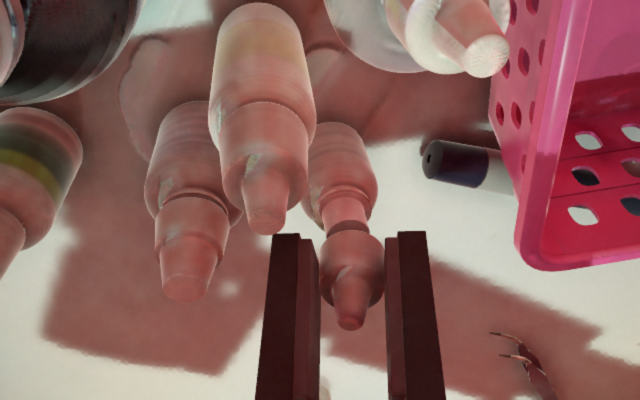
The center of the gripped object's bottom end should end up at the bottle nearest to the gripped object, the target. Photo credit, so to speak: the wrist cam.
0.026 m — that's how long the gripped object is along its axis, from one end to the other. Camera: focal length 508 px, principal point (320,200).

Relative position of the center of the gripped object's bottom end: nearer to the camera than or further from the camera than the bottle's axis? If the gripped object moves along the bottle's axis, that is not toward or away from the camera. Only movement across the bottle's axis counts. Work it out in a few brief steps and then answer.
Leading end at (352,255), bottle at (348,236)
Gap along the axis ≈ 5.5 mm
Pushed straight on, it lands at (349,242)
Its miss has a component of 5.5 px further from the camera
Scale that way ≈ 2.47 px/mm
Offset = 5.5 / 2.47 = 2.2 mm
Final answer: further
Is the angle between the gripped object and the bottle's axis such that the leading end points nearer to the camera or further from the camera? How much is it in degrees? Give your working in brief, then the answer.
If it were straight, the gripped object would be seen about 46° from end-on
It's seen about 40° from end-on
Its back end leans 46 - 40 = 6° nearer to the camera, so its leading end points further from the camera
Final answer: further, 6°
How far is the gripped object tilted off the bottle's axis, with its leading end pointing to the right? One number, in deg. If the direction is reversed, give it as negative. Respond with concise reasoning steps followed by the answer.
Leading end at (352,255)
20 mm back along its center line: (351,306)
If it were straight, that would be at (364,310)
The difference has a component of 12.5 px to the left
At about 3.93 px/mm, that's 12.5 / 3.93 = 3.2 mm
Its back end leans asin(3.2 / 20) = 9° that way, so its leading end points to the right
Final answer: 9
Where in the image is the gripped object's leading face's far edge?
(357,279)
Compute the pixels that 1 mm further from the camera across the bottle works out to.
2.5
